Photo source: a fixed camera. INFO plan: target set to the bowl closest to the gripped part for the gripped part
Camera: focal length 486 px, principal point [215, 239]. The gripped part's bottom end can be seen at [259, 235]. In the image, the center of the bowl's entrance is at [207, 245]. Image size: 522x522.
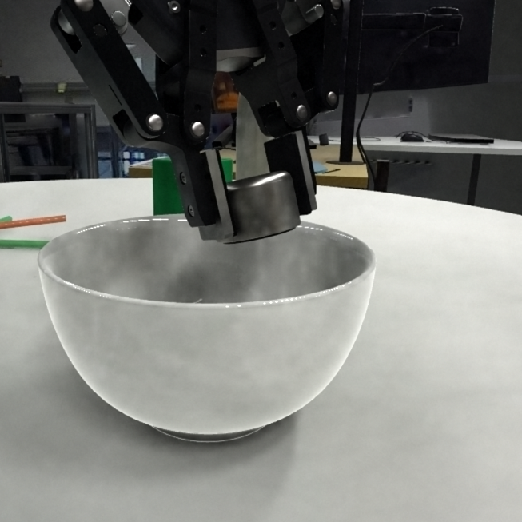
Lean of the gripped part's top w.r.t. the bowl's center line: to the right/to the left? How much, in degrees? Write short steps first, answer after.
Leading end at [259, 235]
20 mm back along its center line: [249, 192]
If it were straight, that would be at [260, 191]
The difference has a component of 10.4 px to the left
At about 2.23 px/mm, that's 10.4 / 2.23 = 4.7 mm
Its top leans asin(4.7 / 20) = 14° that way, so its leading end points to the right
Answer: Left, 14°

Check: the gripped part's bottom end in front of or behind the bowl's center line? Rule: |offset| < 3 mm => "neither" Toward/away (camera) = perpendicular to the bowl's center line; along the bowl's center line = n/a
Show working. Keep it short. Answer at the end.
Leading end at [259, 235], bowl at [207, 245]
Gap along the axis ≈ 7.2 mm
Pushed straight in, it lands at [258, 250]
Its miss has a component of 3.9 px toward the viewer
Scale that way ≈ 0.58 px/mm
Offset = 3.9 / 0.58 = 6.7 mm
Answer: In front

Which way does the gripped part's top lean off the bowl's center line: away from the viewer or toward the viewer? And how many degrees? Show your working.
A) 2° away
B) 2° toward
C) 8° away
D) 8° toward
If it were straight, the gripped part would be seen about 76° from end-on
It's seen about 84° from end-on
Its top leans 84 - 76 = 8° away from the viewer, so its leading end points toward the viewer
Answer: C
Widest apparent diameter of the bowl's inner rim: 322 px
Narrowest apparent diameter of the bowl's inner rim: 91 px
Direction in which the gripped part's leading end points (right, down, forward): [0.22, 0.97, 0.10]
